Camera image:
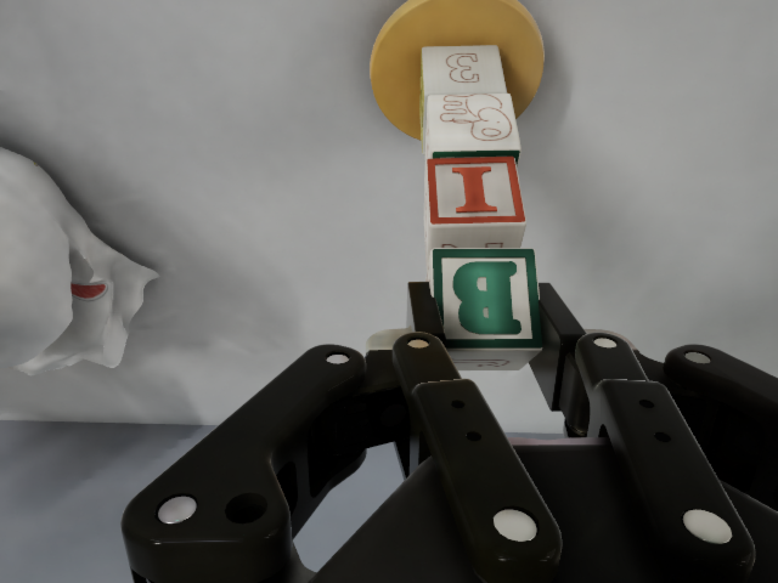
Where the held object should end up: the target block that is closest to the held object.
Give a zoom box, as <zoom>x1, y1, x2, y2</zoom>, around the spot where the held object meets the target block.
<zoom>270, 150, 570, 450</zoom>
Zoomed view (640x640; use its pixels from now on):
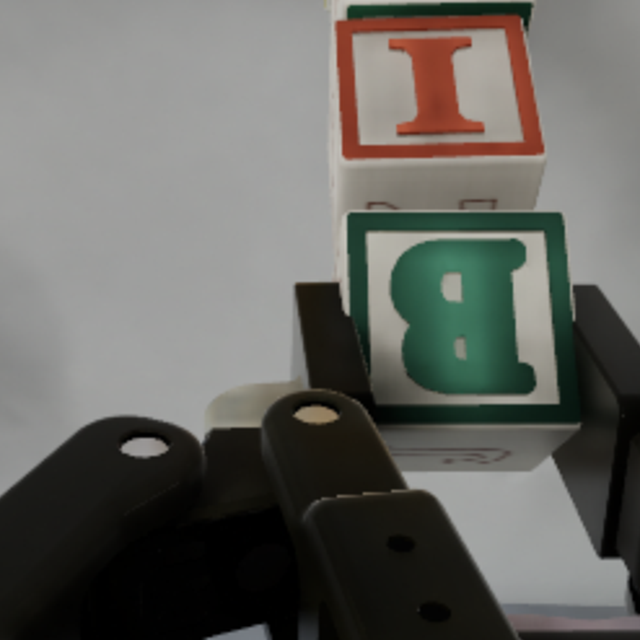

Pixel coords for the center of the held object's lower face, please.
(438, 248)

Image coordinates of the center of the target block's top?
(434, 225)

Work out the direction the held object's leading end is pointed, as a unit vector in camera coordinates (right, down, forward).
[0.00, -0.95, 0.32]

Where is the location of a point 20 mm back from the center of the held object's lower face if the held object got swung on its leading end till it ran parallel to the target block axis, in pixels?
(451, 365)

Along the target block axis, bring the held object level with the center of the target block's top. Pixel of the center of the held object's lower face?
(434, 204)

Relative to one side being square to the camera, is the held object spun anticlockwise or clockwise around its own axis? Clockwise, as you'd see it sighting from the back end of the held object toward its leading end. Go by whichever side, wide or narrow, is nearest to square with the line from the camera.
Clockwise

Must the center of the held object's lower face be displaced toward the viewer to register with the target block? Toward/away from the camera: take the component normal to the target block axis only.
No

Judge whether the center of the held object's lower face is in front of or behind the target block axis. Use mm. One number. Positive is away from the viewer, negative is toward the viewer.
-5

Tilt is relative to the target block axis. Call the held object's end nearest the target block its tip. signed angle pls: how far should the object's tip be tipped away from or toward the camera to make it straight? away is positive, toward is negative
+15°

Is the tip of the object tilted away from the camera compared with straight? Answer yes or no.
no

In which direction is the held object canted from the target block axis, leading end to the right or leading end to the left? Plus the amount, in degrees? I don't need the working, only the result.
3 degrees right

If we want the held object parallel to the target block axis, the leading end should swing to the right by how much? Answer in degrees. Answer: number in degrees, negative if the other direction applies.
-3

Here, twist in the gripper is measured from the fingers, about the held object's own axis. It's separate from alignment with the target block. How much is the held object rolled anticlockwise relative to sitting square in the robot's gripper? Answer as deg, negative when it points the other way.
1

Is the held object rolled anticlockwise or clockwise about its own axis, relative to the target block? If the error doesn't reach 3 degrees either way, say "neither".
neither

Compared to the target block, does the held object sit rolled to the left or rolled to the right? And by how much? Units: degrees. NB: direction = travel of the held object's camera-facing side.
2 degrees right

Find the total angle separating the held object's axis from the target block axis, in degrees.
16
